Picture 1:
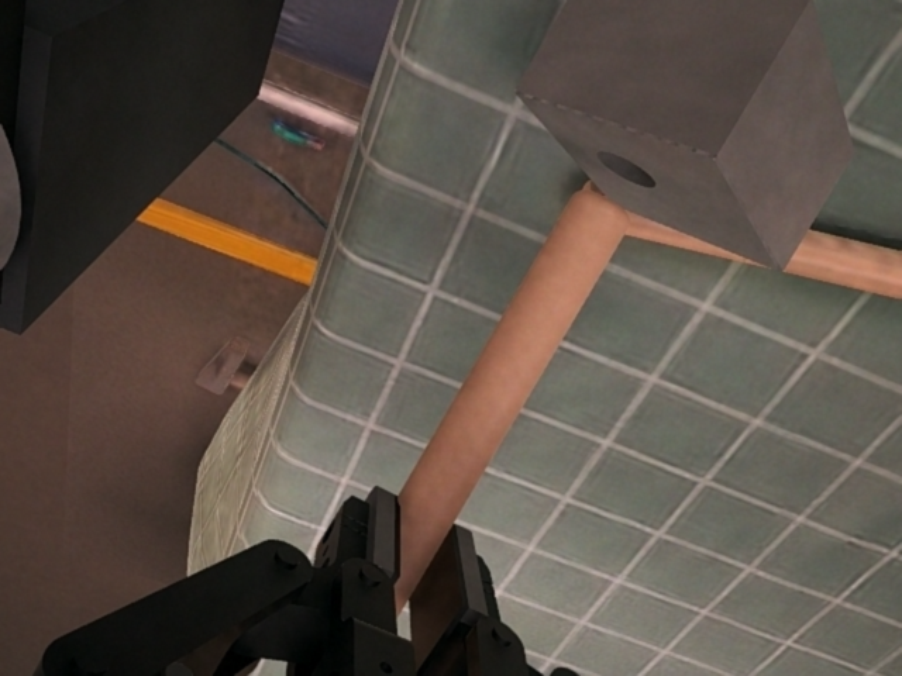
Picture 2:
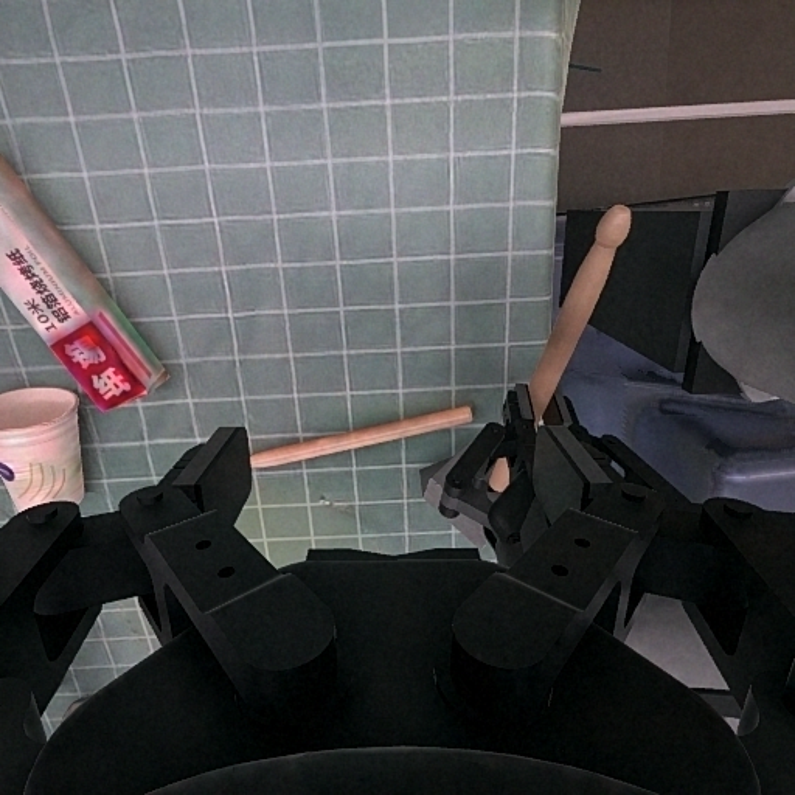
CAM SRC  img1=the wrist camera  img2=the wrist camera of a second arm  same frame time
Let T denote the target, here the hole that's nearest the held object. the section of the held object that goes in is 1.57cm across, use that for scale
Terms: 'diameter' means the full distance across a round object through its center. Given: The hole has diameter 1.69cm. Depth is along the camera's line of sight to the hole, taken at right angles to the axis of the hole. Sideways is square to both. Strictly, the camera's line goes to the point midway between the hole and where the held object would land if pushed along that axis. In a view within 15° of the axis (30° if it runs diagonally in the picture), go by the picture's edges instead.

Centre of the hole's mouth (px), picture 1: [626, 169]
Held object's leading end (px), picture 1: [606, 200]
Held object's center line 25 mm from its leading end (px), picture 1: [554, 289]
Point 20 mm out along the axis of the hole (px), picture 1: [585, 238]
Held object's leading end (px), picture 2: [498, 484]
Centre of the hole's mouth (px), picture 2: [491, 483]
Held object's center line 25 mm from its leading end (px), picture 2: [505, 467]
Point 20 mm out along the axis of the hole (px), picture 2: [497, 471]
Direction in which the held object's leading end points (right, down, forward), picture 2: [-0.10, 0.67, 0.74]
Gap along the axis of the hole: 10.6 mm
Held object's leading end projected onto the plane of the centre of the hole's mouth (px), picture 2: [494, 490]
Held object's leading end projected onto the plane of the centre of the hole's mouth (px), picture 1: [629, 162]
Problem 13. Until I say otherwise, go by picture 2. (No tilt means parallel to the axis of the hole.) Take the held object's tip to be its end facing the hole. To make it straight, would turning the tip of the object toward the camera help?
No
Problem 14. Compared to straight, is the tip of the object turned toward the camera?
Yes
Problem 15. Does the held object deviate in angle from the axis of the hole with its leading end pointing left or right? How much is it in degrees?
3.6° right
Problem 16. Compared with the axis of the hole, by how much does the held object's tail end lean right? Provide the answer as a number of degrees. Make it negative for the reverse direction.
-3.6
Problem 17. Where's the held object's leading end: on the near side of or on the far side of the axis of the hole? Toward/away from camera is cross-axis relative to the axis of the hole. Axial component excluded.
Near side
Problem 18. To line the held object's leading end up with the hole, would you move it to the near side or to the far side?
Far side
